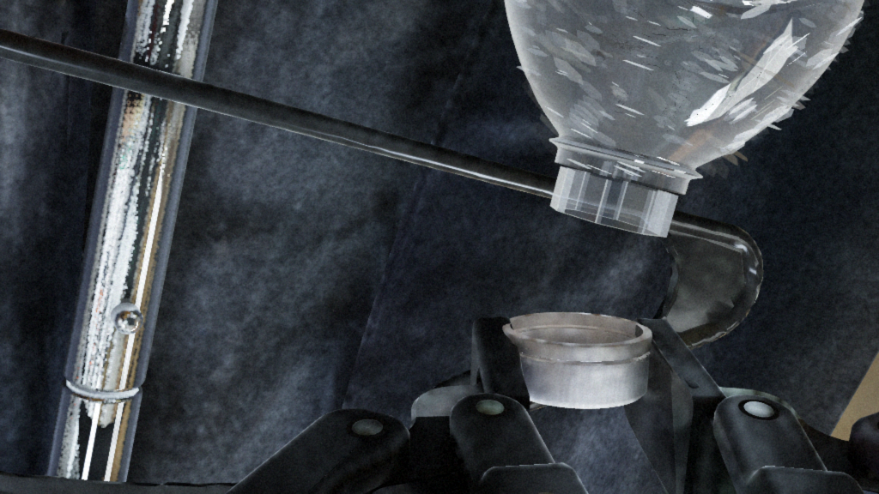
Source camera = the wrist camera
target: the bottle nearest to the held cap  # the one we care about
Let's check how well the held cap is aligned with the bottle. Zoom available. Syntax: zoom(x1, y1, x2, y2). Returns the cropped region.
zoom(500, 130, 770, 400)
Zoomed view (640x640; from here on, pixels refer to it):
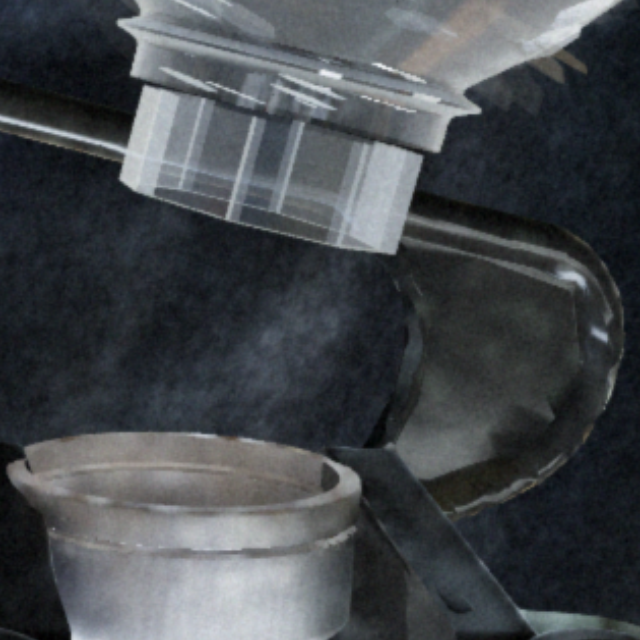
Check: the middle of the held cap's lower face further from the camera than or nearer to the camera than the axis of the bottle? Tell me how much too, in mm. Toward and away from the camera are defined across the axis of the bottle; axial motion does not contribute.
Unclear from this view: somewhere between 8.0 mm nearer and 2.0 mm further. I'd look again from closer, or from another side.
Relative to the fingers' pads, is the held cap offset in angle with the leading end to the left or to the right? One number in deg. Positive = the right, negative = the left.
-1
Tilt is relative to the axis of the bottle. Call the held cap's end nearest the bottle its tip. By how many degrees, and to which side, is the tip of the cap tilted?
13° to the left
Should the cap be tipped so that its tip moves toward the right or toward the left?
Its tip should move toward the right.
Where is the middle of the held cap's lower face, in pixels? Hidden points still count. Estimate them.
(180, 468)
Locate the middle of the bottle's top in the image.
(254, 216)
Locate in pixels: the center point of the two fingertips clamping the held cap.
(156, 551)
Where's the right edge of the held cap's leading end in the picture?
(361, 479)
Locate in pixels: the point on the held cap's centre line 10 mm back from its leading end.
(176, 588)
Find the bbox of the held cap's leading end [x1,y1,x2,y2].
[4, 431, 359, 512]
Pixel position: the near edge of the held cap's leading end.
(169, 511)
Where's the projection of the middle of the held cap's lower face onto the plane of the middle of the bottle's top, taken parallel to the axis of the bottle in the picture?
(248, 219)
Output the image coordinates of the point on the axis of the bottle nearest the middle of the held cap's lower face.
(187, 457)
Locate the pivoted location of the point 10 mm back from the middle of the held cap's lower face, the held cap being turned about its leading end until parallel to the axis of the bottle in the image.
(148, 584)
